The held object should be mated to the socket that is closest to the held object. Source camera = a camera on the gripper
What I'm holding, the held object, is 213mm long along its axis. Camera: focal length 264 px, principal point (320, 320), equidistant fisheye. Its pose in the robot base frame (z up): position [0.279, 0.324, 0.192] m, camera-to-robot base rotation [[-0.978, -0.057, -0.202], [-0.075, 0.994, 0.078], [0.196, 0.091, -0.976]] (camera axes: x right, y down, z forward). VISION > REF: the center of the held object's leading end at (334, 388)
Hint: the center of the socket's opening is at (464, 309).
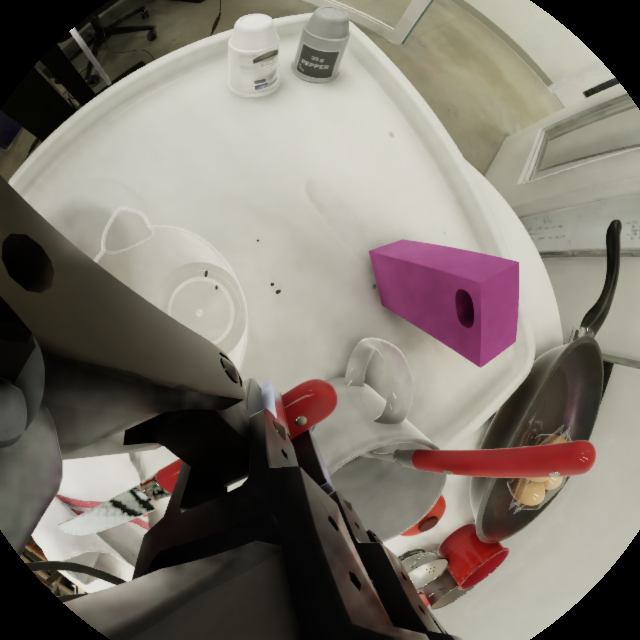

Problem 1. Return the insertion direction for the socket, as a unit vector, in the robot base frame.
[-0.90, -0.44, 0.00]
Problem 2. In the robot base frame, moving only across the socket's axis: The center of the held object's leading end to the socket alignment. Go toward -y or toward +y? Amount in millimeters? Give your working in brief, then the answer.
Move toward the bottom of the picture ≈ -4.6 mm, along [-0.41, 0.83, 0.39]
Move further from the camera ≈ -3.2 mm, along [-0.17, 0.35, -0.92]
y: -4.6 × 0.83 + -3.2 × 0.35 = -4.9 mm
So: 4.9 mm -y
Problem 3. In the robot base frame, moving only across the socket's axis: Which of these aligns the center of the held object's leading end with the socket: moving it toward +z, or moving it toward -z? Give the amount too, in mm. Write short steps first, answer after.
Move toward the bottom of the picture ≈ -4.6 mm, along [-0.41, 0.83, 0.39]
Move further from the camera ≈ -3.2 mm, along [-0.17, 0.35, -0.92]
z: -4.6 × 0.39 + -3.2 × -0.92 = 1.2 mm
So: 1.2 mm +z
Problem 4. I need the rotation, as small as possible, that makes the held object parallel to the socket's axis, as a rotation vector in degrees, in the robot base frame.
[0, 1, -9]
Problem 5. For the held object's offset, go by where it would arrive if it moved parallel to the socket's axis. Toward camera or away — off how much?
3.2 mm away from the camera.
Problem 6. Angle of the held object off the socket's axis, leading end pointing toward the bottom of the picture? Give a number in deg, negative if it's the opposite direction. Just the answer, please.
-9
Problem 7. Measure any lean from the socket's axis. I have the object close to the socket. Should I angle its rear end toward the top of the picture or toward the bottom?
Top
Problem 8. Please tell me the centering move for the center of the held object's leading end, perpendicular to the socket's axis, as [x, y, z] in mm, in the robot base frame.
[2.4, -4.9, 1.2]
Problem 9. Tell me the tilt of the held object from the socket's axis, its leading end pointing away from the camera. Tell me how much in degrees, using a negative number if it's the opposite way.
-3
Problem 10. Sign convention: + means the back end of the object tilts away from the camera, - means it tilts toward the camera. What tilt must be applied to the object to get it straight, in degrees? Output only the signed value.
-3
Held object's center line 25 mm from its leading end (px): (279, 422)
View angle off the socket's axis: 52°
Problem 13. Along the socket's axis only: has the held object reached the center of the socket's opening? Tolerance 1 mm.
No
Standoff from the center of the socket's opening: 67.1 mm
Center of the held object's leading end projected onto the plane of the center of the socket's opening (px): (465, 320)
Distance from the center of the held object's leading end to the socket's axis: 5.6 mm
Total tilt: 9°
